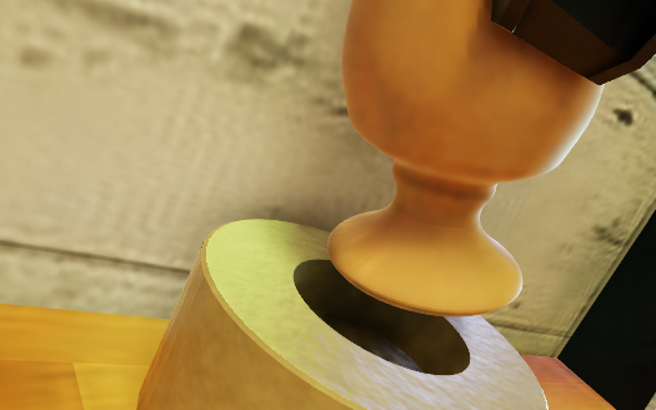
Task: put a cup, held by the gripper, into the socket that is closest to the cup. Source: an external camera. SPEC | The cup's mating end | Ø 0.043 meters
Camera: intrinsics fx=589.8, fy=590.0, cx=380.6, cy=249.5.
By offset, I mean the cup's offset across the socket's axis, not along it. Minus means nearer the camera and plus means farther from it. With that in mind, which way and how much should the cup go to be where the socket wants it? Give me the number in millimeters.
-2 mm

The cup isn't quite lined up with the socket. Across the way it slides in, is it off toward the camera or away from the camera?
away

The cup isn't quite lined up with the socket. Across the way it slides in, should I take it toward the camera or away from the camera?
toward

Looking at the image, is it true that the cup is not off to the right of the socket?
No

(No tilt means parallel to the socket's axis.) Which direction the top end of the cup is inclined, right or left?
It is inclined to the left.

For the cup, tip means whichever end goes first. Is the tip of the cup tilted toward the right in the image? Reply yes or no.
yes

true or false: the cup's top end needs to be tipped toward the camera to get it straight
false

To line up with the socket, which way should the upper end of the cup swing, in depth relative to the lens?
Away from the lens
